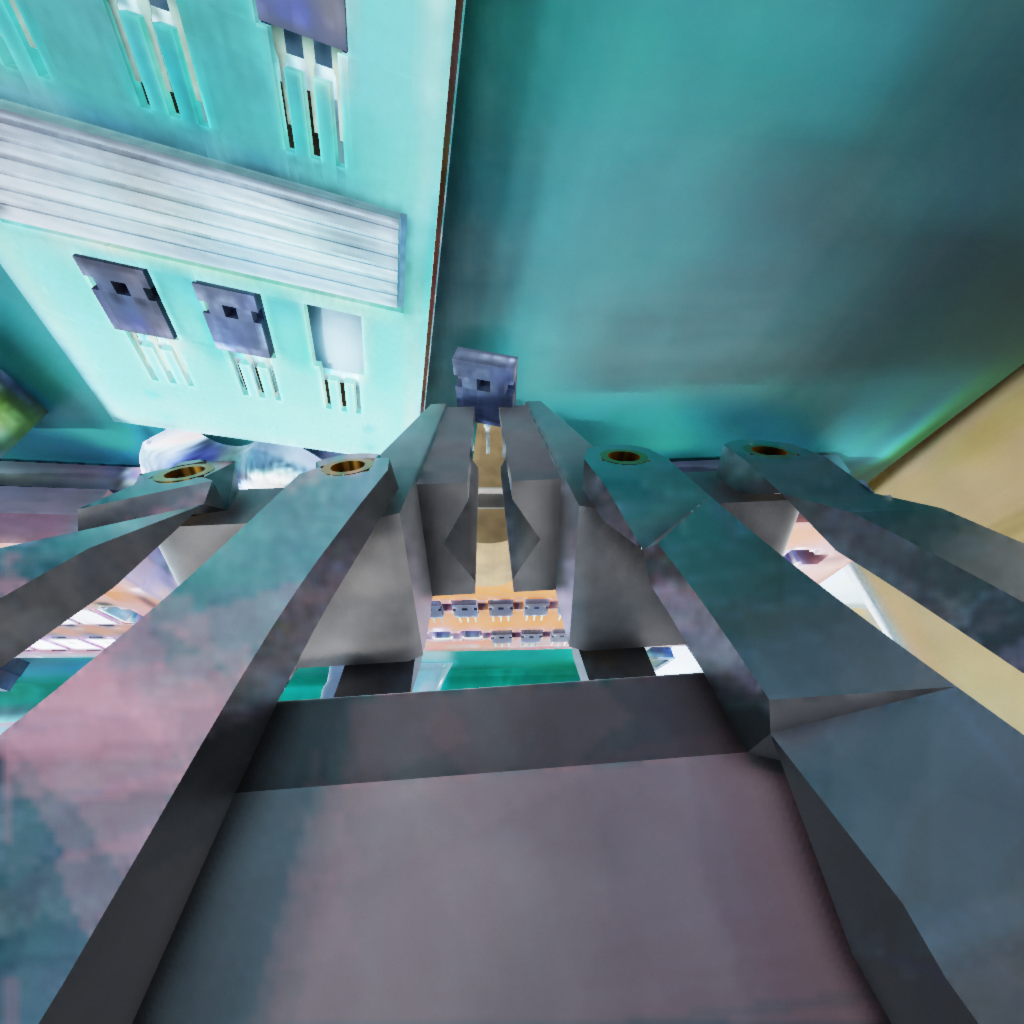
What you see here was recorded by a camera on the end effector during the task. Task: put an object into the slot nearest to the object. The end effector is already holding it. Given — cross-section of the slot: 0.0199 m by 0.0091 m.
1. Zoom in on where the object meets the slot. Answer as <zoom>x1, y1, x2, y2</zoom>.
<zoom>380, 290, 650, 560</zoom>
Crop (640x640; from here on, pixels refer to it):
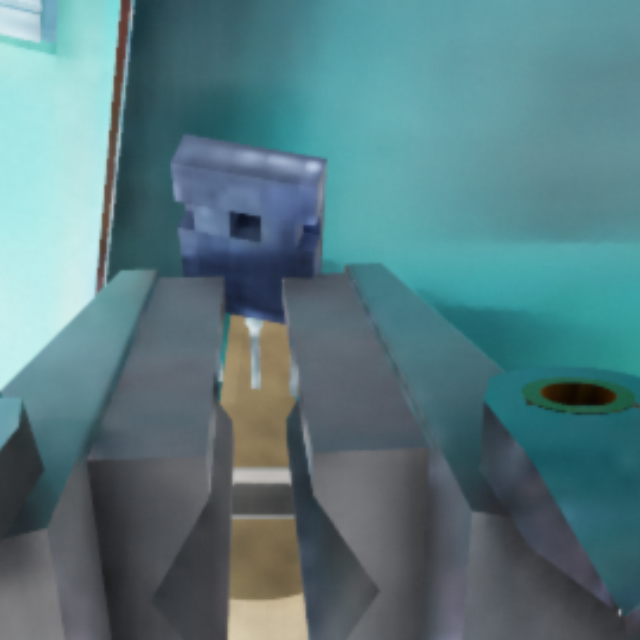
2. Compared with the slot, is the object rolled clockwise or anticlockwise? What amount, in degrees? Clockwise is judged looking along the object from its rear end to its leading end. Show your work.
Across its leading end, its midline runs from x=215, y=379 to x=297, y=395
Matched to the slot, that would run from x=213, y=387 to x=298, y=387
So it's rolled about 14° clockwise
Answer: Clockwise, 14 deg
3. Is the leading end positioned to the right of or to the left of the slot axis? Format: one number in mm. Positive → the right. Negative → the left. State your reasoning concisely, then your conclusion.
Leading end at x=256, y=387, slot at x=256, y=492
Gap along the axis ≈ 22.8 mm
Pushed straight in, it lands at x=258, y=488
Its miss has a component of 1.8 px to the right
Scale that way ≈ 6.25 px/mm
Offset = 1.8 / 6.25 = 0.3 mm
Answer: 0.3
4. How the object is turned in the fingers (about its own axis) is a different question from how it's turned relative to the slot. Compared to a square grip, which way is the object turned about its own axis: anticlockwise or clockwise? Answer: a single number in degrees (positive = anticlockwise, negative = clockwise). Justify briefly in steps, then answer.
Across its leading end, its midline runs from x=215, y=379 to x=297, y=395
Square in the fingers, that would run from x=213, y=388 to x=298, y=386
So it's rolled about 16° clockwise
Answer: -16
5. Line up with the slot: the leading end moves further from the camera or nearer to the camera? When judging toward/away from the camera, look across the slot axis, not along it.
Nearer
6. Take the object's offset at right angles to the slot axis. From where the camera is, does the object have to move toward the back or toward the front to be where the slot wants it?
front
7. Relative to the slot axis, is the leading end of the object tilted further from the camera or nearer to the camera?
Further
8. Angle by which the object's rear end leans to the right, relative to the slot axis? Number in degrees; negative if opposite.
0
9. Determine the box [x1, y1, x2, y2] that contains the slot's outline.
[192, 470, 320, 515]
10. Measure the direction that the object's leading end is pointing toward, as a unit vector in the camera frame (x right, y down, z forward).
[-0.03, 0.53, 0.85]
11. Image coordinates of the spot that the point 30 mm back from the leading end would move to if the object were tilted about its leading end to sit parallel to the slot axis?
x=251, y=198
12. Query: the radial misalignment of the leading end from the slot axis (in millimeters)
0.8 mm
